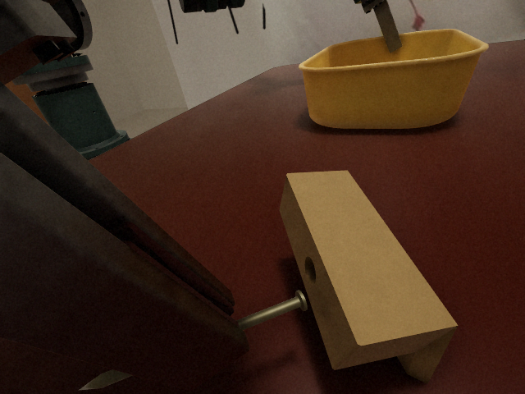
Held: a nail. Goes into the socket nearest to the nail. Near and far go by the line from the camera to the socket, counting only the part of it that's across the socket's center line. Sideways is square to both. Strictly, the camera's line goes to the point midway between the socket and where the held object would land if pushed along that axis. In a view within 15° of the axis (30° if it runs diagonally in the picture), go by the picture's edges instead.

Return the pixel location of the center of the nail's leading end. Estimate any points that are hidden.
(302, 299)
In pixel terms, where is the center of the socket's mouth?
(310, 270)
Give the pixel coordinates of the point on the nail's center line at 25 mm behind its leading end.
(221, 332)
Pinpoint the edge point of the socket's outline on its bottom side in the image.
(312, 285)
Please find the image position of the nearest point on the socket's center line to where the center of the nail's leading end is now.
(295, 272)
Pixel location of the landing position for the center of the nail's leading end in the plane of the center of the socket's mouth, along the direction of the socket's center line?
(318, 297)
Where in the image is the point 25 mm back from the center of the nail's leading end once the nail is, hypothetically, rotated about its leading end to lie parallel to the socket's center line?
(218, 313)
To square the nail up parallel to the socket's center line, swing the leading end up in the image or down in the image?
Down
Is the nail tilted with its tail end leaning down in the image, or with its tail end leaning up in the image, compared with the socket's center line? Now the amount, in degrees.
11° down
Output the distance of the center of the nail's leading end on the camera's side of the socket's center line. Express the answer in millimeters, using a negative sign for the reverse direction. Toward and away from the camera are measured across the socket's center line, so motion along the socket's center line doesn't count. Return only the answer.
2
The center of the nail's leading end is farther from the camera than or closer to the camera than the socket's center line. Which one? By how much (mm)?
2 mm closer
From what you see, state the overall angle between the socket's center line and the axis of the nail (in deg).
11
